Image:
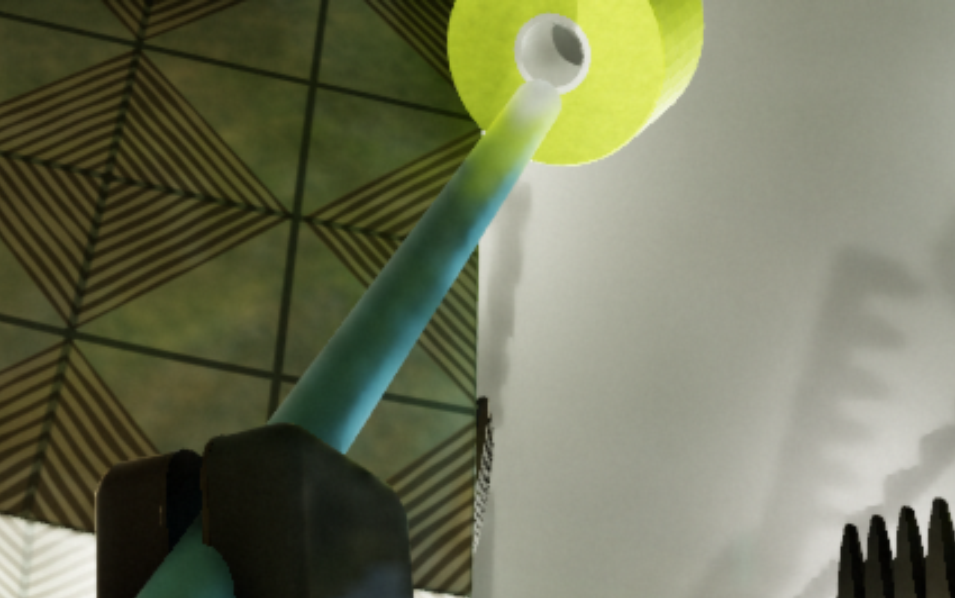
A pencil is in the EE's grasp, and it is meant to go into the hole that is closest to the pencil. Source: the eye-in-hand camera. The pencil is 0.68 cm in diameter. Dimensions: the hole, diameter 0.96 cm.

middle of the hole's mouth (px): [552, 54]
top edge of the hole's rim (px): [553, 20]
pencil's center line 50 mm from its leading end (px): [466, 206]
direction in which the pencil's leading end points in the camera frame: [0.26, -0.42, 0.87]
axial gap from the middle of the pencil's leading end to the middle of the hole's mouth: 5.2 mm
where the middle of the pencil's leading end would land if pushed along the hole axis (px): [552, 91]
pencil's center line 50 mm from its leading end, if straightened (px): [381, 214]
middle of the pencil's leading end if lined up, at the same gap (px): [538, 63]

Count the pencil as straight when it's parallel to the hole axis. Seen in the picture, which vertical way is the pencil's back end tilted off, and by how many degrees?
Up, 3°

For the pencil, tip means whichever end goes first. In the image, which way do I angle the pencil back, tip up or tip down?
Tip up

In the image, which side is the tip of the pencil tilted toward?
Left

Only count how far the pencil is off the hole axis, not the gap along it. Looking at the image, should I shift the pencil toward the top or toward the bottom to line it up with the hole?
Shift it toward the top of the image.

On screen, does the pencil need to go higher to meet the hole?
Yes
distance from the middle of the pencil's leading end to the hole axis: 5.4 mm
